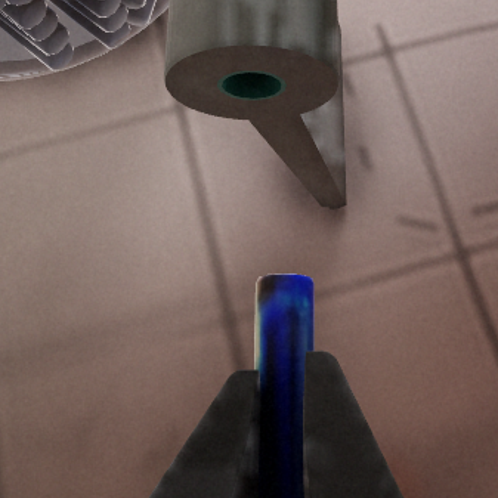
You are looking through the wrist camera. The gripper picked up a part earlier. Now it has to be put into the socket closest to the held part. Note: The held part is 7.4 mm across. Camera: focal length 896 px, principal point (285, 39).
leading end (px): (285, 276)
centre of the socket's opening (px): (251, 85)
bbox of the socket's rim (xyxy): [221, 72, 281, 98]
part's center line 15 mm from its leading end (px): (284, 403)
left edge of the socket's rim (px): (221, 85)
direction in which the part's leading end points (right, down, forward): [0.01, -0.92, 0.38]
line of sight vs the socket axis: 64°
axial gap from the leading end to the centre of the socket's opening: 30 mm
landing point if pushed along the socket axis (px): (285, 63)
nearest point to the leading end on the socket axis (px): (247, 290)

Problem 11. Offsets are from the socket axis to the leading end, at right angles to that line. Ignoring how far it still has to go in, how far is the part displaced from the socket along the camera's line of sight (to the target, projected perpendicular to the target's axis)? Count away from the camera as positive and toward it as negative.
-7 mm

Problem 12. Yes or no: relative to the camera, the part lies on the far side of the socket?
No

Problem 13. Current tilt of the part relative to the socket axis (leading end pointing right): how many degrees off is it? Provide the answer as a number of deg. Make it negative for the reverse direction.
0

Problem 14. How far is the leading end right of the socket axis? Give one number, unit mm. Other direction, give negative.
5

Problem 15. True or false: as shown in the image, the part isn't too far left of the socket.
True

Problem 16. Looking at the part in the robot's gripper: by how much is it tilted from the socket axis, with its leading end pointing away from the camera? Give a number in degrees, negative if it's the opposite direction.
-6

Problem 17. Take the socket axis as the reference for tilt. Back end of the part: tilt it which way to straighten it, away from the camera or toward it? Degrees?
Toward the camera, 6°
